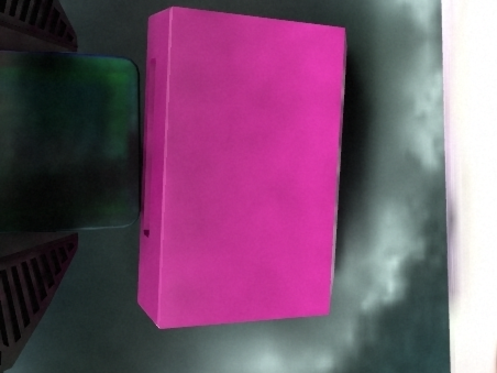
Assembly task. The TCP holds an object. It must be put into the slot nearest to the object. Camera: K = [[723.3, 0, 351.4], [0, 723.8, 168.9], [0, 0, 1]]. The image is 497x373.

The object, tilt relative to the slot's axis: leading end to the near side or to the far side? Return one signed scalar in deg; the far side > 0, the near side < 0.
1
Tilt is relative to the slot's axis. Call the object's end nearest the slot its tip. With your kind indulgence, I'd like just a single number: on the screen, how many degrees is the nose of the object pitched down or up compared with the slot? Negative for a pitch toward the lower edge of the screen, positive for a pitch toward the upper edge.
+2°
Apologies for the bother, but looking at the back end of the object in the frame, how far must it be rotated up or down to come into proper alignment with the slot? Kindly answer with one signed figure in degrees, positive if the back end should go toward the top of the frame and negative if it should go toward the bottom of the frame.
+2°
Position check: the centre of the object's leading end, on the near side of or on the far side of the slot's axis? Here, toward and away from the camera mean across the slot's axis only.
far side
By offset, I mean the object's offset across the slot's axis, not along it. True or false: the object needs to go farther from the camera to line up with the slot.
False
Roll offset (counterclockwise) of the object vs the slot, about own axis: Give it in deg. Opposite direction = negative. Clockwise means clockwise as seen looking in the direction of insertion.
3
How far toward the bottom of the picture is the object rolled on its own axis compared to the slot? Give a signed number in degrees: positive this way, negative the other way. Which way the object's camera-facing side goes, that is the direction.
-3
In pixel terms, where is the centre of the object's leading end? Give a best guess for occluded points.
(138, 142)
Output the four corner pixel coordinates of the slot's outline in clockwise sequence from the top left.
(149, 58), (155, 57), (148, 238), (143, 233)
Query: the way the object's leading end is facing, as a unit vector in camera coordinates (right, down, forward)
[0.87, -0.01, 0.49]
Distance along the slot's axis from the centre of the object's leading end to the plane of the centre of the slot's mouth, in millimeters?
1 mm
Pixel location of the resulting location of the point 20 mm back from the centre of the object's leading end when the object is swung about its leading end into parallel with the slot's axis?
(66, 140)
